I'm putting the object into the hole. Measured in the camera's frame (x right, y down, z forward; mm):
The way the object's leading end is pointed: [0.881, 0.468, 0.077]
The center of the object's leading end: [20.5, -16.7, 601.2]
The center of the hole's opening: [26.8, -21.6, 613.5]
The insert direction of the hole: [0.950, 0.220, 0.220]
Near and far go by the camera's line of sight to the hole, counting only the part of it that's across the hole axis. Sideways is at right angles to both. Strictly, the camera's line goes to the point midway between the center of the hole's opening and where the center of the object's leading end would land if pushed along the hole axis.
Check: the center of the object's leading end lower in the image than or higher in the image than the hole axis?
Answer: lower

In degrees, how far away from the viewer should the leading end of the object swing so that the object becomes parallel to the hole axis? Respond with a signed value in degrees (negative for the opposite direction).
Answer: 9

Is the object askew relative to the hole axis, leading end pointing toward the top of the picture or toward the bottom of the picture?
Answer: down

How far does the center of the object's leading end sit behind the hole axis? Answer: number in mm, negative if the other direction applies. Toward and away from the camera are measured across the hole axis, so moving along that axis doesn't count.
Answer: -11.1
